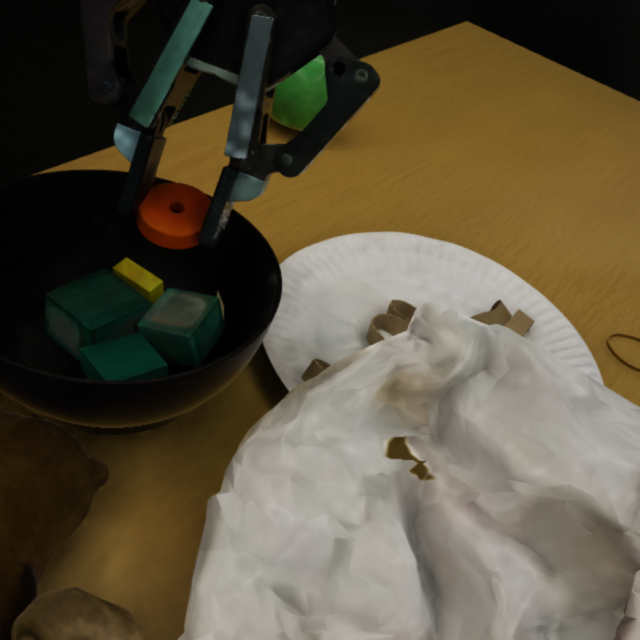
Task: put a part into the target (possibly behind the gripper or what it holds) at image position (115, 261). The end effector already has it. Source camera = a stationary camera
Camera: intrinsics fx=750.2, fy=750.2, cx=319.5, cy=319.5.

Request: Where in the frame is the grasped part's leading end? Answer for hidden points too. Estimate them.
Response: (174, 222)
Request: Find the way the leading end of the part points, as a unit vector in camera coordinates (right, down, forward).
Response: [-0.22, 0.63, 0.75]
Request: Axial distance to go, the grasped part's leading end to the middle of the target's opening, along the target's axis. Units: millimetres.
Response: 31 mm
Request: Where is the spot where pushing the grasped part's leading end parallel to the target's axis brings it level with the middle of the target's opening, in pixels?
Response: (167, 272)
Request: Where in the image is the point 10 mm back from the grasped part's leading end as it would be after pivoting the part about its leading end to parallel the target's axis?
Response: (176, 205)
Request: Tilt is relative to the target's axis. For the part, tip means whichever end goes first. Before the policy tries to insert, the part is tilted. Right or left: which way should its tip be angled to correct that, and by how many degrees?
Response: Left, 2 degrees
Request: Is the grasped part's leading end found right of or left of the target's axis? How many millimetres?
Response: right, 26 mm
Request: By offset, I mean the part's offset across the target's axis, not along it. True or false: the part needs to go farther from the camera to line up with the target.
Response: True
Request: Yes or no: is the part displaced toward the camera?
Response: Yes
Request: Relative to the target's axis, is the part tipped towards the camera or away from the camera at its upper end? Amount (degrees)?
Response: towards, 9 degrees
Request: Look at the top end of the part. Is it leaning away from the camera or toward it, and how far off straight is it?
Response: Toward the camera, 9 degrees
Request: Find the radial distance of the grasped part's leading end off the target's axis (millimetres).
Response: 26 mm
